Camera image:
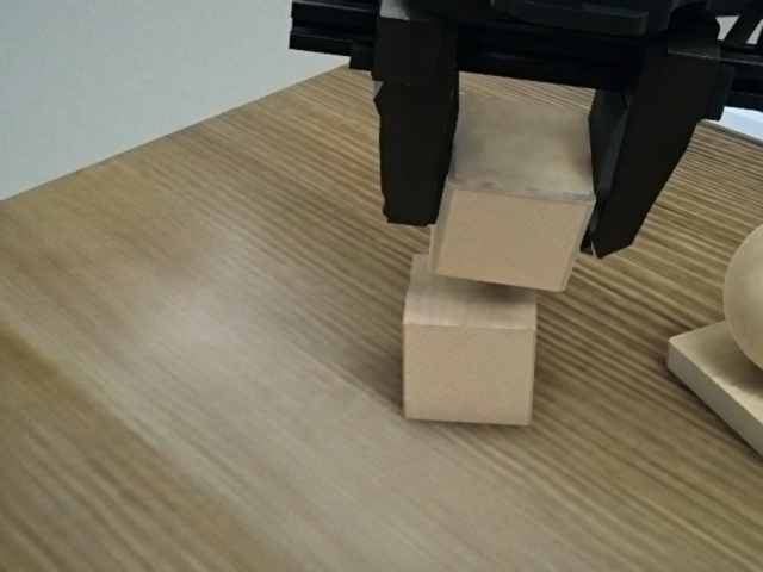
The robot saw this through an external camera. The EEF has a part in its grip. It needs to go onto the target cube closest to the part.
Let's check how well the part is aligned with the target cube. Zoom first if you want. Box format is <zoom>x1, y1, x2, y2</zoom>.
<zoom>300, 50, 650, 400</zoom>
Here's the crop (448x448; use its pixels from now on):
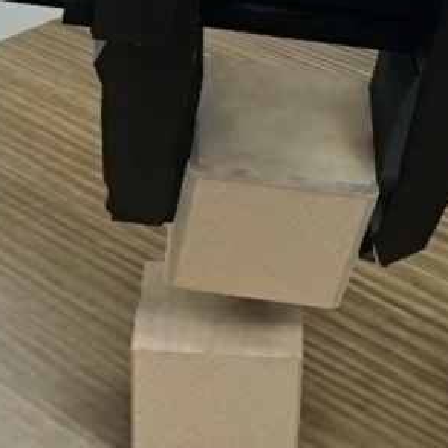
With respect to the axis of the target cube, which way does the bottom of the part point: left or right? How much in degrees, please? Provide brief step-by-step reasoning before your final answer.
Bottom at (252, 235)
20 mm back along its center line: (273, 156)
If it were straight, that would be at (256, 137)
The difference has a component of 17.2 px right
At about 5.87 px/mm, that's 17.2 / 5.87 = 2.9 mm
Its top leans asin(2.9 / 20) = 8° that way, so its bottom points left
=> 8 degrees left
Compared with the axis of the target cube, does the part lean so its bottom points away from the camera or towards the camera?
away
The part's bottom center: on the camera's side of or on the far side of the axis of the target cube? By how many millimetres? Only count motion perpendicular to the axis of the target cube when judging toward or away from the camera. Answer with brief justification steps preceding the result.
Bottom at (252, 235), target cube at (220, 305)
Gap along the axis ≈ 11.5 mm
Pushed straight on, it lands at (250, 287)
Its miss has a component of 18.8 px away from the camera
Scale that way ≈ 3.08 px/mm
Offset = 18.8 / 3.08 = 6.1 mm
=> 6.1 mm to the far side
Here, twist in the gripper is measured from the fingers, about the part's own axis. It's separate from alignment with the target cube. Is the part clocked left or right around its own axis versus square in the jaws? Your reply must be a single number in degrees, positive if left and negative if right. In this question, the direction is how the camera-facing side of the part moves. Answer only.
1
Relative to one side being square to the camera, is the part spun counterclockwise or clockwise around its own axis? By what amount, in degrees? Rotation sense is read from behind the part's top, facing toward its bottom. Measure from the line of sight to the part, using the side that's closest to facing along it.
9 degrees counterclockwise
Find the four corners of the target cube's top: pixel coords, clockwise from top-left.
(143, 259), (303, 265), (304, 357), (129, 349)
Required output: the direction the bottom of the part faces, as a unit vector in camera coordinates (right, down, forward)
[-0.10, 0.64, 0.76]
